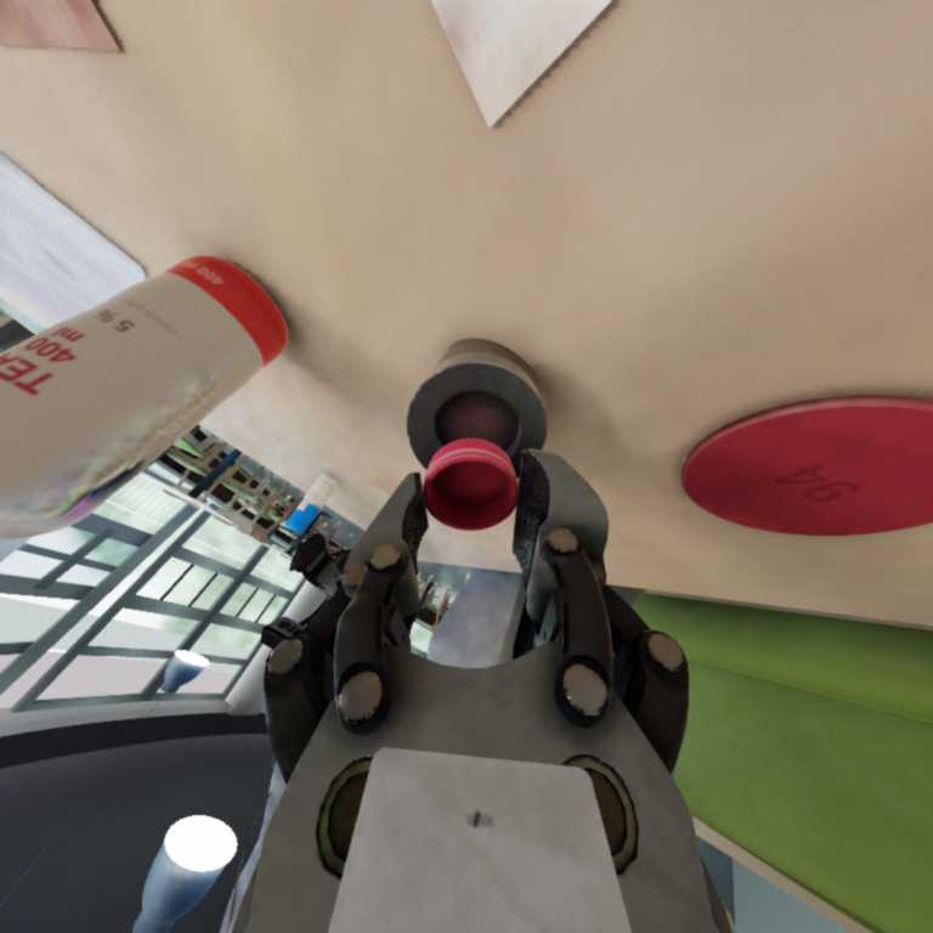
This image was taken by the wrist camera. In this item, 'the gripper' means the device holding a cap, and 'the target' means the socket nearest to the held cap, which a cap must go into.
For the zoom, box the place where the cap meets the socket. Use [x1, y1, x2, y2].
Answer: [400, 330, 600, 530]
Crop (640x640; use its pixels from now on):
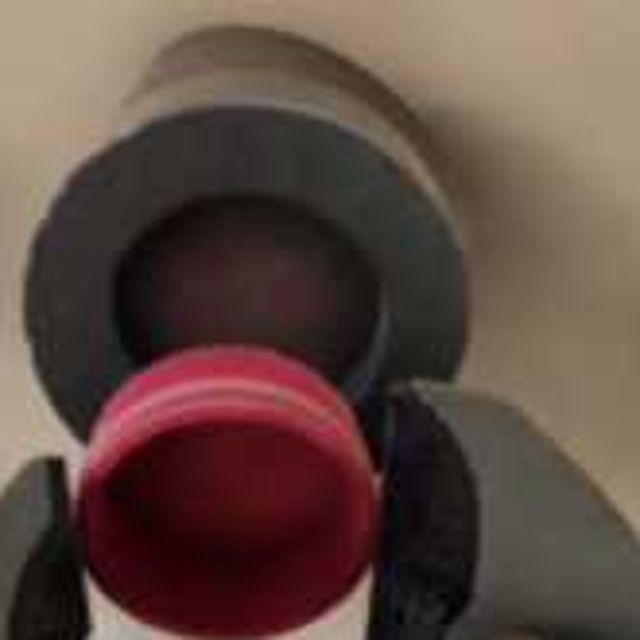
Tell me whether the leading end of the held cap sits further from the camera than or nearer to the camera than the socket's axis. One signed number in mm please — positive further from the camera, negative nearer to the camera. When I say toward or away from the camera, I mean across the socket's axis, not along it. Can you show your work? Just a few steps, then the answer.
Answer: Leading end at (226, 457), socket at (242, 332)
Gap along the axis ≈ 8.5 mm
Pushed straight in, it lands at (229, 428)
Its miss has a component of 96.1 px further from the camera
Scale that way ≈ 5.86 px/mm
Offset = 96.1 / 5.86 = 16.4 mm
Answer: 16.4
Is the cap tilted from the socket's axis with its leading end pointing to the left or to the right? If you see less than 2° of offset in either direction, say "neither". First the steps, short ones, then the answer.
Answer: Leading end at (226, 457)
10 mm back along its center line: (226, 499)
If it were straight, that would be at (222, 497)
The difference has a component of 4.8 px to the right
At about 7.17 px/mm, that's 4.8 / 7.17 = 0.7 mm
Its tail end leans asin(0.7 / 10) = 4° that way, so its leading end points to the left
Answer: left
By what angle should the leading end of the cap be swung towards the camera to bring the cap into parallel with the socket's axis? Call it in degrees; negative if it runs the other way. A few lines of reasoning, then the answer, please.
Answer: If it were straight, the cap would be seen about 33° from end-on
It's seen about 36° from end-on
Its tail end leans 36 - 33 = 3° further from the camera, so its leading end points nearer to the camera
Answer: -3
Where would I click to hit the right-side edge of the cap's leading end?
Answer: (356, 465)
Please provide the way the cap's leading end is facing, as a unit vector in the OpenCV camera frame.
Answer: [0.00, -0.56, 0.83]
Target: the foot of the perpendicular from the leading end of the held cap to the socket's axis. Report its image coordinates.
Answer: (240, 359)
